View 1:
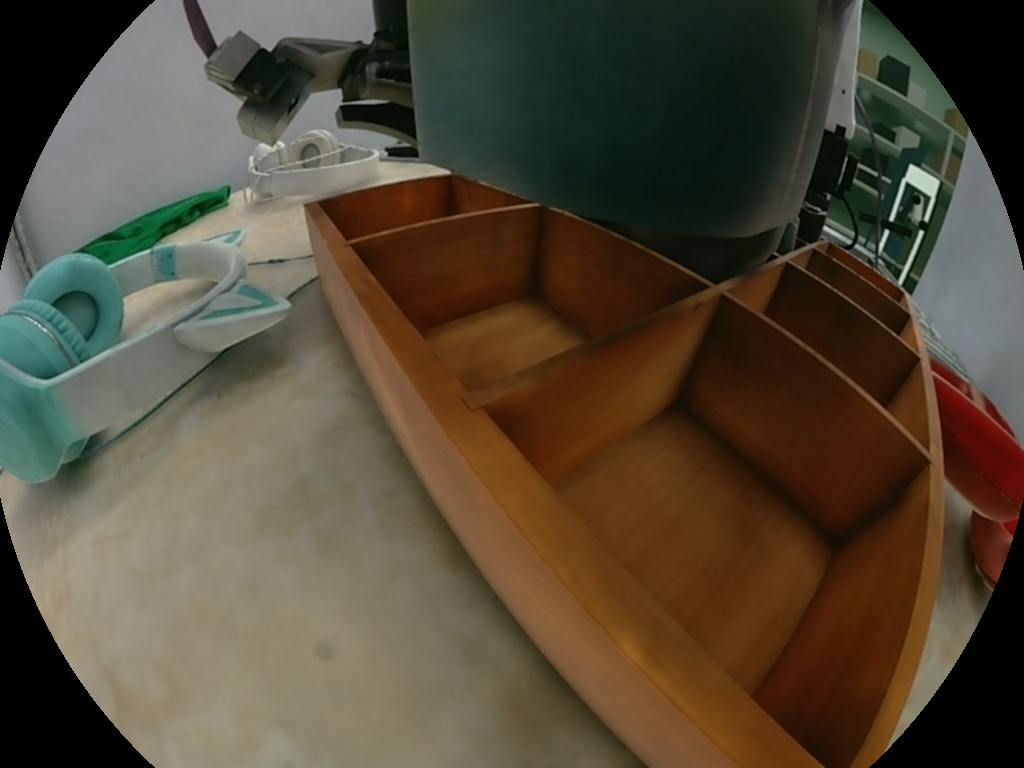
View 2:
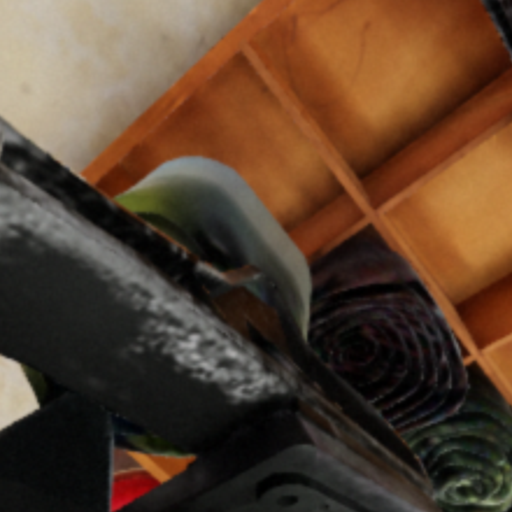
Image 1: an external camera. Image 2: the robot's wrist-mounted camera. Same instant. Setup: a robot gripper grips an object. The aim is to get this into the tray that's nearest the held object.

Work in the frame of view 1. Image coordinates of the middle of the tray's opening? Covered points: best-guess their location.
[523, 254]

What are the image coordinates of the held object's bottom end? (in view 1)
[619, 160]

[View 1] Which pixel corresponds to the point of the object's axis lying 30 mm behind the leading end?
[632, 37]

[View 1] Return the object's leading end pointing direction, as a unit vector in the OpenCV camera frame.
[-0.01, 0.68, 0.74]

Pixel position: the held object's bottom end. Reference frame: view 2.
[192, 276]

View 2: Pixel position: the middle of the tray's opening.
[227, 200]

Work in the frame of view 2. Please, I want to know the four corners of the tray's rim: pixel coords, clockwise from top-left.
[90, 186], [239, 47], [366, 215], [216, 322]

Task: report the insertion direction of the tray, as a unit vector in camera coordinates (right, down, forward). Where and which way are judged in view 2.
[0.10, -0.48, 0.87]

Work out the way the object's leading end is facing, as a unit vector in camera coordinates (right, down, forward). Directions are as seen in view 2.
[0.18, -0.45, 0.88]

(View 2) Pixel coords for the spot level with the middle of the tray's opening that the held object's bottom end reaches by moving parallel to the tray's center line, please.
[201, 246]

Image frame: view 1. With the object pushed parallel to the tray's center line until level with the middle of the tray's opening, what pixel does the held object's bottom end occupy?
[598, 279]

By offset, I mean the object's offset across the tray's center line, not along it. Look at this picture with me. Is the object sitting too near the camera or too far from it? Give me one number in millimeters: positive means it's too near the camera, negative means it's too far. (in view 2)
-23 mm

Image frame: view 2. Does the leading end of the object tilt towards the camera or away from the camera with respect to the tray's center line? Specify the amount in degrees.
Away, 0.5 deg

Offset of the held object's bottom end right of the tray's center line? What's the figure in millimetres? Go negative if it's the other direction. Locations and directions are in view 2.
-5

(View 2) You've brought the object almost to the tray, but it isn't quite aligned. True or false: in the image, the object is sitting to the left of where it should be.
True

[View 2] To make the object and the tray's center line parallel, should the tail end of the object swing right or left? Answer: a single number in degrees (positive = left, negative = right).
-4.5
